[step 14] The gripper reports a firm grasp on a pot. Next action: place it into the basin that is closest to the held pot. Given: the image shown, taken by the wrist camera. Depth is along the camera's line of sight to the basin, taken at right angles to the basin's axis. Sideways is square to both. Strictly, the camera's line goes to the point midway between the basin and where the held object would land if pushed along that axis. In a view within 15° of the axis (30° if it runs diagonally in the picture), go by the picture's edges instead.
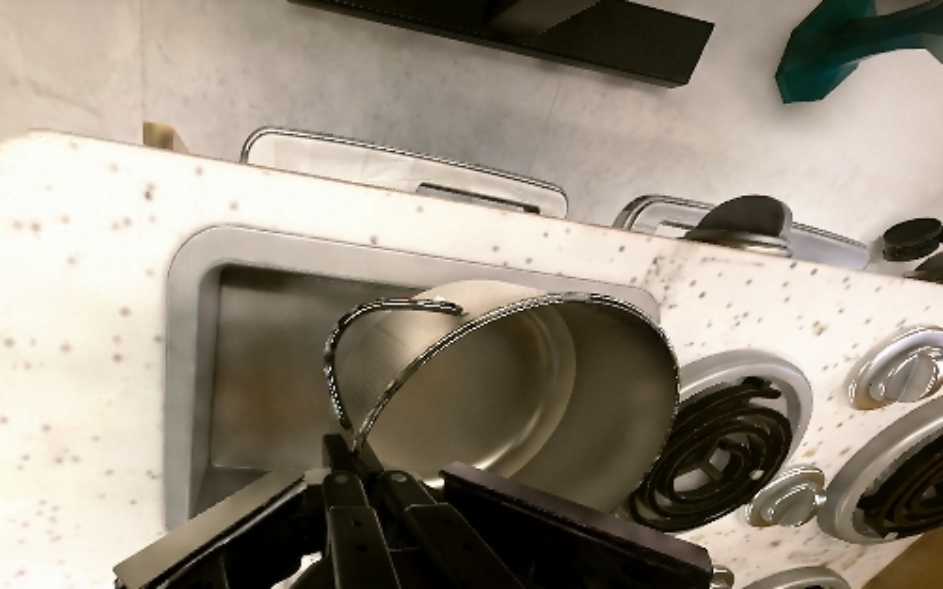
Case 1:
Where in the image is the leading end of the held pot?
[438, 398]

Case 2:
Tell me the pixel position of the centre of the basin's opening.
[396, 439]

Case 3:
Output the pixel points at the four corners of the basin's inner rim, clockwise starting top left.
[200, 258], [642, 320], [516, 549], [187, 540]

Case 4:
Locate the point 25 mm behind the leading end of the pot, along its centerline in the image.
[463, 421]

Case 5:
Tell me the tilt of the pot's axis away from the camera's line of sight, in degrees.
37 degrees

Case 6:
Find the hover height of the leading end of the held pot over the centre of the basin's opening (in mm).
11.8 mm

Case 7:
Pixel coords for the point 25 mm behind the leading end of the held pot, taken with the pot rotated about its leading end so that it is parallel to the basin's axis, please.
[462, 420]

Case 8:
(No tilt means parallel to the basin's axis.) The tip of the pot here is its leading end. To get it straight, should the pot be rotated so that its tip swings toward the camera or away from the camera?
Away from the camera

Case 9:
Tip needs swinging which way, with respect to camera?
Away from the camera.

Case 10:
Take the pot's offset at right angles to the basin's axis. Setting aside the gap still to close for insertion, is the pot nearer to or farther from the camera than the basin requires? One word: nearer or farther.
nearer
